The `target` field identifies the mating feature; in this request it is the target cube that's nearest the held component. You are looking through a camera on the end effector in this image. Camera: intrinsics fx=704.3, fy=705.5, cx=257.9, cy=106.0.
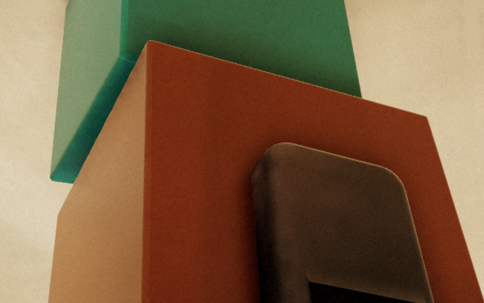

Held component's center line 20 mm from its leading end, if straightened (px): (239, 274)
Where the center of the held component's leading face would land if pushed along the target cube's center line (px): (231, 141)

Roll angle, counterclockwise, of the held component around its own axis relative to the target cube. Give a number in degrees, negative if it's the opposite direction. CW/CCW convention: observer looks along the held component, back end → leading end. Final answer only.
0

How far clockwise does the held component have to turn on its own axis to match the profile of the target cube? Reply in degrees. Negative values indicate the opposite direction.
0

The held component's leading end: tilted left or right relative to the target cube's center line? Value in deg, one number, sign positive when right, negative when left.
-1

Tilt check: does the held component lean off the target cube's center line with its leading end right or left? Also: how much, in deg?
Left, 1°
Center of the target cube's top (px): (199, 148)
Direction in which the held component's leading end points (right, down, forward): [-0.09, -0.77, 0.64]

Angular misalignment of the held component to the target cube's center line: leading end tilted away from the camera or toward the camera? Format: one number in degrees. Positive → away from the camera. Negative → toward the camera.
+7
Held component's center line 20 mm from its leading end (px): (241, 268)
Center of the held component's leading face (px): (233, 166)

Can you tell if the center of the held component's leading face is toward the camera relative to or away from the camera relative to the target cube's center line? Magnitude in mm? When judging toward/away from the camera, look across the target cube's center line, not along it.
Toward, 2.1 mm
